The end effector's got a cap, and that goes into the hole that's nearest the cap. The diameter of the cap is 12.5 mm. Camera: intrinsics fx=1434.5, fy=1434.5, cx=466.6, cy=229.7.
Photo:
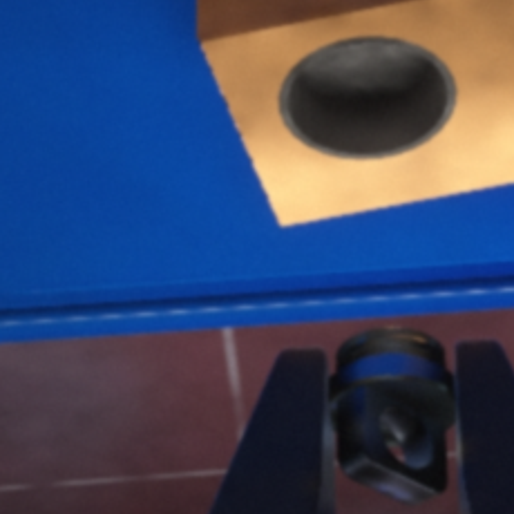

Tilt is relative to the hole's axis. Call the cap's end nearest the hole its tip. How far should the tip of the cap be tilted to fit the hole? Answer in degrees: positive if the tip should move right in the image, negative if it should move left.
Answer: -3°
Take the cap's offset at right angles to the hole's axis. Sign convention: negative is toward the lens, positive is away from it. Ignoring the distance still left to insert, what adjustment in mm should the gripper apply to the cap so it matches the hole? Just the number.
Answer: -1.9
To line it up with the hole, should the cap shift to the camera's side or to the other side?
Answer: the camera's side
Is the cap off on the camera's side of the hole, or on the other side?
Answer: the other side
